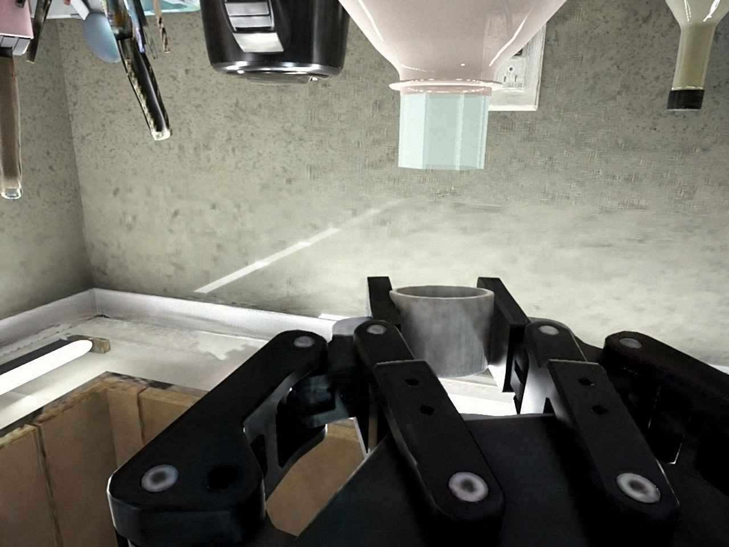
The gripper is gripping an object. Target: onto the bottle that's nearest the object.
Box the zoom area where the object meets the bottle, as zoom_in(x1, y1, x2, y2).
zoom_in(260, 120, 620, 480)
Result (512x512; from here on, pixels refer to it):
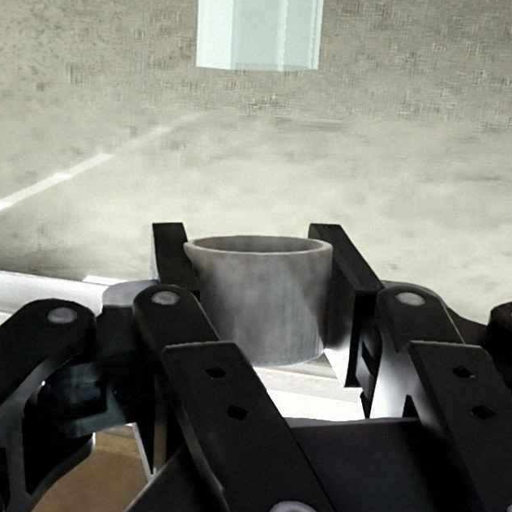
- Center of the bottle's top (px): (255, 66)
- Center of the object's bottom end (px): (257, 242)
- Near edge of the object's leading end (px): (256, 253)
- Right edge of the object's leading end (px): (332, 244)
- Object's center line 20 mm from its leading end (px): (254, 332)
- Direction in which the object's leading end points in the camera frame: [0.01, -0.99, -0.11]
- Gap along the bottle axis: 37.0 mm
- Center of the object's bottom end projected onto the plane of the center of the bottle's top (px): (268, 69)

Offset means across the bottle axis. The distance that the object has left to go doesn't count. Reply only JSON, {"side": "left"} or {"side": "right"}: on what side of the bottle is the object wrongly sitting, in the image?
{"side": "right"}

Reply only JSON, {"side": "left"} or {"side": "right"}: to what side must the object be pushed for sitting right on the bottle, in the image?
{"side": "left"}

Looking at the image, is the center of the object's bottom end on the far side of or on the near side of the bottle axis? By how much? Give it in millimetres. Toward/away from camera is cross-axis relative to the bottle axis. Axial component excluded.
Unclear from this view: probably between 16.0 mm to the near side and 1.0 mm to the near side. I'd look again from closer, or from another side.

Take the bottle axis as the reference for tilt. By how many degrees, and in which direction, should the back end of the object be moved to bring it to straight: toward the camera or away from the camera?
10°, away from the camera

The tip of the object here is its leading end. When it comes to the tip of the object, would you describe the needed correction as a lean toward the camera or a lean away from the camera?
Toward
